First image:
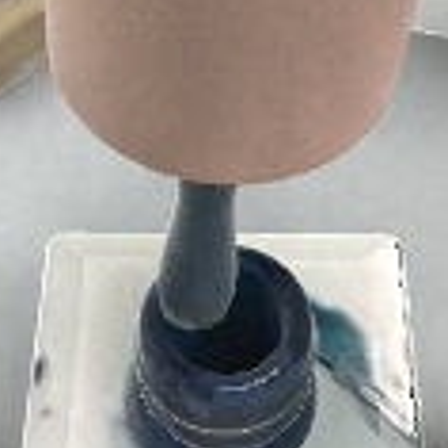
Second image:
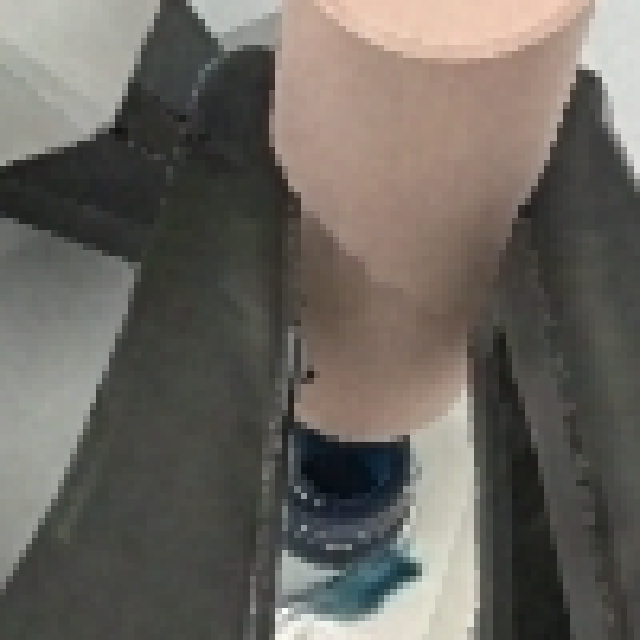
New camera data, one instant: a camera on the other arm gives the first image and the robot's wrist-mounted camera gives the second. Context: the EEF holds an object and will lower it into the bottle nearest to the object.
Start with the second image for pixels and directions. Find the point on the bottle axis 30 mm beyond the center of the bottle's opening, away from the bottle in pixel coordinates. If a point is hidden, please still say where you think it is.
(371, 323)
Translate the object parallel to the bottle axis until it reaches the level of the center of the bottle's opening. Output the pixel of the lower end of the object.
(347, 428)
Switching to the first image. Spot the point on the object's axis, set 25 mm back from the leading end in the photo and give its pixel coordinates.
(223, 42)
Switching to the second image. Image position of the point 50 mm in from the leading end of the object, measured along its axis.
(393, 209)
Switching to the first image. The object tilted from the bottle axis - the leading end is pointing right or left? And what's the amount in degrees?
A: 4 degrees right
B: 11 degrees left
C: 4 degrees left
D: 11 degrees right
C
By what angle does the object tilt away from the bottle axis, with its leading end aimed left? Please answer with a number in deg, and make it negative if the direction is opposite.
4
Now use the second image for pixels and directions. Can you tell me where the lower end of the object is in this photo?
(348, 420)
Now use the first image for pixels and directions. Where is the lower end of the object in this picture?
(193, 306)
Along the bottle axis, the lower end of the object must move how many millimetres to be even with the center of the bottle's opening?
2.0 mm
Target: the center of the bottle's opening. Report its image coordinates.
(226, 314)
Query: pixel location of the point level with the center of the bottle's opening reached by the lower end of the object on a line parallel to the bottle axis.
(194, 320)
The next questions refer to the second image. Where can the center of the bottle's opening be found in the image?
(344, 452)
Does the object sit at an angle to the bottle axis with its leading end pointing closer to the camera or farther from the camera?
Farther
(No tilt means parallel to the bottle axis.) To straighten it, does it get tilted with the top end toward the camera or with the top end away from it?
Top away
